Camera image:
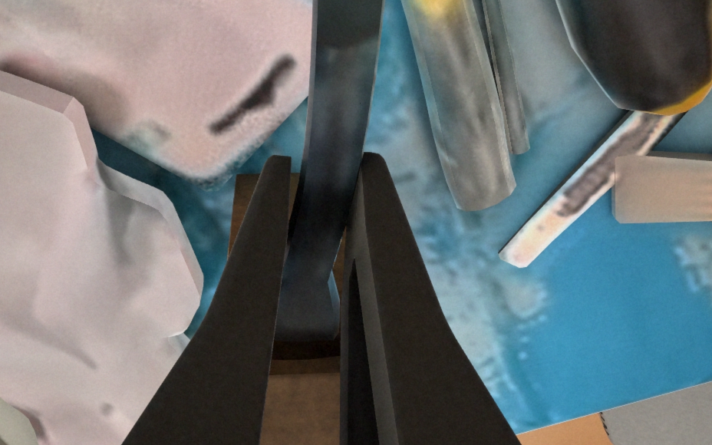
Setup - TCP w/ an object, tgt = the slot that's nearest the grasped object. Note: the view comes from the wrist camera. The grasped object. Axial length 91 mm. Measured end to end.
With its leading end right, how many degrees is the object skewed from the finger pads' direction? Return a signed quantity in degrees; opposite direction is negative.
1
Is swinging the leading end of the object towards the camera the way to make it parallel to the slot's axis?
Yes
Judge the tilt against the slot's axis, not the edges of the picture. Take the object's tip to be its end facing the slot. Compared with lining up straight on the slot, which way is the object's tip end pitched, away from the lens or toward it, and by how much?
Away from the lens, 21°
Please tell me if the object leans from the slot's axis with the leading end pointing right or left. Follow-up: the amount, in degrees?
Left, 4 degrees
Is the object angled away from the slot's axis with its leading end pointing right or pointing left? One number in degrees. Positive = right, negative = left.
-4
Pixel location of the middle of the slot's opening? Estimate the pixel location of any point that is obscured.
(297, 342)
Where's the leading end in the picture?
(294, 328)
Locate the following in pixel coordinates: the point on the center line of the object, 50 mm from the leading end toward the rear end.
(313, 153)
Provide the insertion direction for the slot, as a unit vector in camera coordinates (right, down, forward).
[-0.01, 0.85, 0.53]
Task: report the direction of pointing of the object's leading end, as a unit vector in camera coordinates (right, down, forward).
[-0.10, 0.61, 0.79]
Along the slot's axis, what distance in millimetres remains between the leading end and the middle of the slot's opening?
3.5 mm
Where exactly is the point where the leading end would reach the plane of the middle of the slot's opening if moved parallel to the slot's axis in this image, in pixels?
(294, 342)
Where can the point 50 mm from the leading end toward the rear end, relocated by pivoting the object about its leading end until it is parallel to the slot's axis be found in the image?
(287, 83)
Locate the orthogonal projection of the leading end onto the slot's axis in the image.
(296, 329)
